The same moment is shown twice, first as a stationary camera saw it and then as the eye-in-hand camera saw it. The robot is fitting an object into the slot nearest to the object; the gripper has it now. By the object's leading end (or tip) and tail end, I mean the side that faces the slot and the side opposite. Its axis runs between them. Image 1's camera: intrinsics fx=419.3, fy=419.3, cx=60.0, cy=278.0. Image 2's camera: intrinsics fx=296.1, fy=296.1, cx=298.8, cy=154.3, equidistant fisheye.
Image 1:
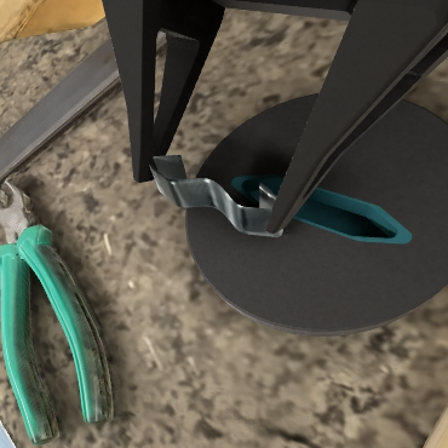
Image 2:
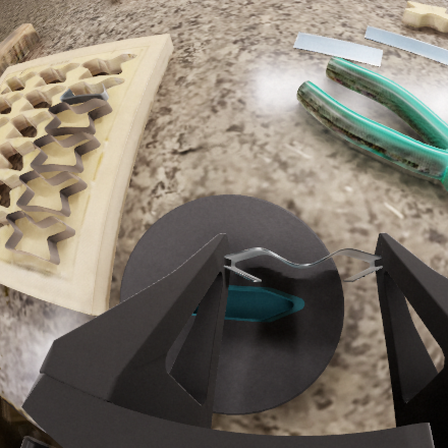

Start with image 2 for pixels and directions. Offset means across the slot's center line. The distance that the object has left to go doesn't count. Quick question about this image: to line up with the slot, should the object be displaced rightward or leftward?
It should be displaced leftward.
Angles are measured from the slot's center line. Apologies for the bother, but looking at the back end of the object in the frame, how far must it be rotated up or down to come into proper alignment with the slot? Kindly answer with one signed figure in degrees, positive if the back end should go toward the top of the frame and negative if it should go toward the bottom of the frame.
+8°
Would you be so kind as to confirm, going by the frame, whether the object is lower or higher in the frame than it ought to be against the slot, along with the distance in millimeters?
Higher, 16 mm
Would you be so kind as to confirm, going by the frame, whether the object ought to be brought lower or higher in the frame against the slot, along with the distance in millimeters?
Lower, 16 mm
